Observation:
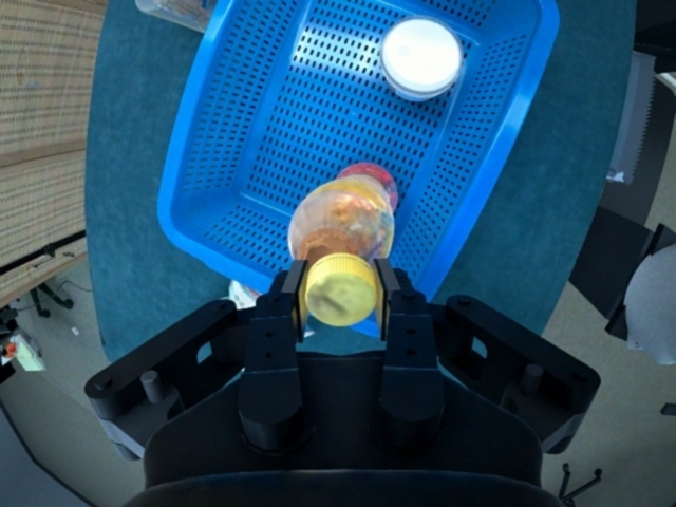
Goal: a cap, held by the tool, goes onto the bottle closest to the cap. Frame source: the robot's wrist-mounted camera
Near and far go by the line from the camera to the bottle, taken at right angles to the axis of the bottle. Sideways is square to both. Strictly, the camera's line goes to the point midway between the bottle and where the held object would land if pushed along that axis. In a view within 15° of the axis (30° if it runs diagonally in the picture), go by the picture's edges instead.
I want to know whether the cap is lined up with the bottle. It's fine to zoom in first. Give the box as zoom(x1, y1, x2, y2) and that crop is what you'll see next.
zoom(260, 200, 410, 350)
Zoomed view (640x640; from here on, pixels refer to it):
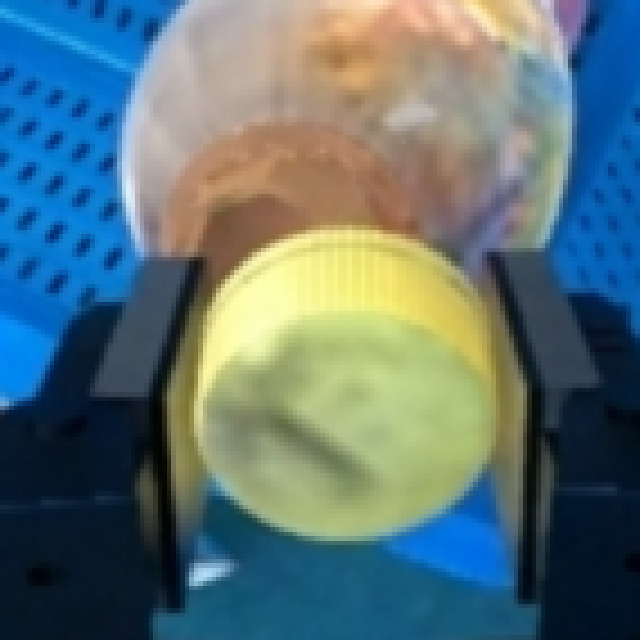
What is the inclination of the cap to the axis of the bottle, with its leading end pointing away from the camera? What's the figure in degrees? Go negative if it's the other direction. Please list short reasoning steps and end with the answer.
Leading end at (347, 352)
10 mm back along its center line: (348, 410)
If it were straight, that would be at (332, 394)
The difference has a component of 9.4 px further from the camera
At about 8.96 px/mm, that's 9.4 / 8.96 = 1.0 mm
Its tail end leans asin(1.0 / 10) = 6° that way, so its leading end points nearer to the camera
Answer: -6
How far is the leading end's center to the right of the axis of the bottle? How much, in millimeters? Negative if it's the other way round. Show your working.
Leading end at (347, 352), bottle at (268, 286)
Gap along the axis ≈ 12.5 mm
Pushed straight on, it lands at (363, 306)
Its miss has a component of 95.7 px to the right
Scale that way ≈ 8.87 px/mm
Offset = 95.7 / 8.87 = 10.8 mm
Answer: 10.8
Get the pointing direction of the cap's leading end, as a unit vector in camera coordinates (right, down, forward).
[-0.01, -0.50, 0.86]
